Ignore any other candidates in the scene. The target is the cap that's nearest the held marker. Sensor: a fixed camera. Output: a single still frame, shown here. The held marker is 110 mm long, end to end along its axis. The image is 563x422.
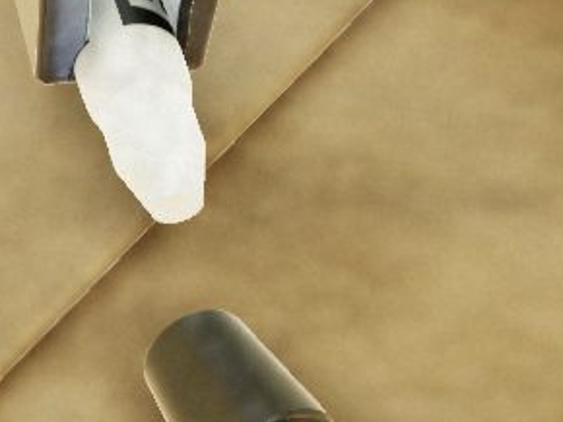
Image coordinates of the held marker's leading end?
(177, 207)
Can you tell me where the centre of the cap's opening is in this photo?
(193, 351)
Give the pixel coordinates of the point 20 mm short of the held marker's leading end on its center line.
(142, 104)
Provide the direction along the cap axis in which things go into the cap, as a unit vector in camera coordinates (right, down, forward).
[0.55, 0.66, -0.52]
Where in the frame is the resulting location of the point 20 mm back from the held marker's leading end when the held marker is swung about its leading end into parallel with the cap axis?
(121, 134)
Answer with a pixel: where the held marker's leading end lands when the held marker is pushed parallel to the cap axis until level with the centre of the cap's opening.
(261, 316)
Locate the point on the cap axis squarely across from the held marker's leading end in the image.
(113, 238)
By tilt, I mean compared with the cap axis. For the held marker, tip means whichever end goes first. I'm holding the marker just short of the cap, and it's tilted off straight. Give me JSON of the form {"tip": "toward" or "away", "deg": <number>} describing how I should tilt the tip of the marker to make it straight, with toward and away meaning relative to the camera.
{"tip": "toward", "deg": 11}
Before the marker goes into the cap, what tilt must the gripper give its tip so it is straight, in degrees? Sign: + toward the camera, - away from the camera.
+11°
